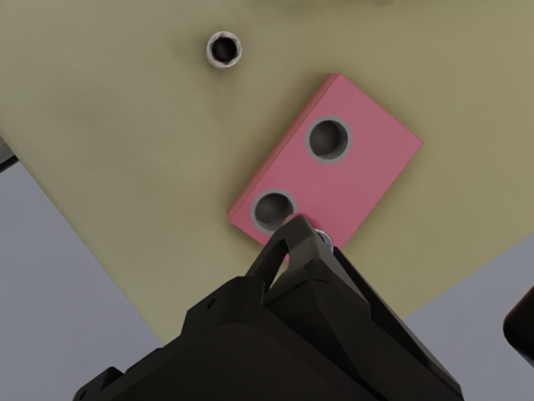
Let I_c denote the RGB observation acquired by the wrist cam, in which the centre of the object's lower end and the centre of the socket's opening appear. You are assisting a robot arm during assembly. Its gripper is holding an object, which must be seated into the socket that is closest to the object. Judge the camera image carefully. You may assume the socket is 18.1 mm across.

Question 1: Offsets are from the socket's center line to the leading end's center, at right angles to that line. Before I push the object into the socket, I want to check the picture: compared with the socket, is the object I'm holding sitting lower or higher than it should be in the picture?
lower
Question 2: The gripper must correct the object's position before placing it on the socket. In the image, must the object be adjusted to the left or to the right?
To the left
